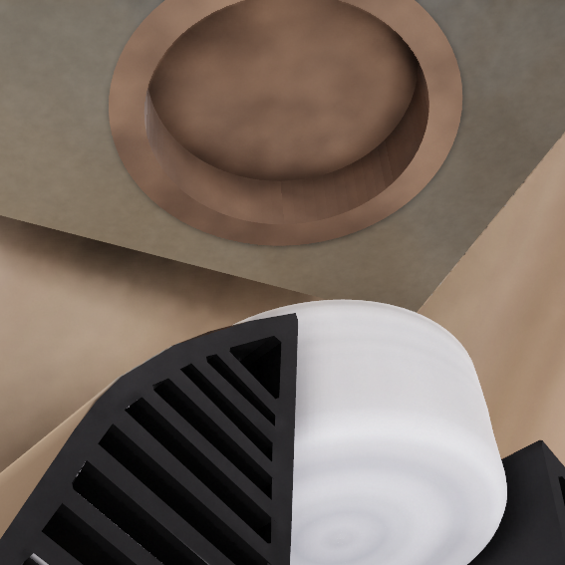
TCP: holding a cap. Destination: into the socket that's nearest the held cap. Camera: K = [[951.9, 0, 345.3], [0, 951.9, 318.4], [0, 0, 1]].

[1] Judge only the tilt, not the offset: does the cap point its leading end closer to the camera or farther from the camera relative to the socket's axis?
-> farther
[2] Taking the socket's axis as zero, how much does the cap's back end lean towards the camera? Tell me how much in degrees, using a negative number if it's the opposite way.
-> 5
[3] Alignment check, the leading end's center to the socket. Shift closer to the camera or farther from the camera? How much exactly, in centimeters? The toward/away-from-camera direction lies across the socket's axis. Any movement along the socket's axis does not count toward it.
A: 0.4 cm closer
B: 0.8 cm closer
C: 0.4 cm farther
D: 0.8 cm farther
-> B
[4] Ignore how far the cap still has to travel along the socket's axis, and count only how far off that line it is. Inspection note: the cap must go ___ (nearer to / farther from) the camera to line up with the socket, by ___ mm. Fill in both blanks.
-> Nearer to, 8 mm
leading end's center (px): [318, 417]
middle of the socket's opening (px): [288, 122]
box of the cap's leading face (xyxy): [153, 298, 476, 512]
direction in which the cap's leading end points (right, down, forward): [-0.16, -0.70, 0.70]
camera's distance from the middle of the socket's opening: 11.0 cm
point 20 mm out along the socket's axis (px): [302, 248]
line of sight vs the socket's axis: 38°
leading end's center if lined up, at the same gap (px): [315, 368]
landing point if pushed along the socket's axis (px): [292, 174]
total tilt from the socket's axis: 6°
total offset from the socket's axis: 0.8 cm
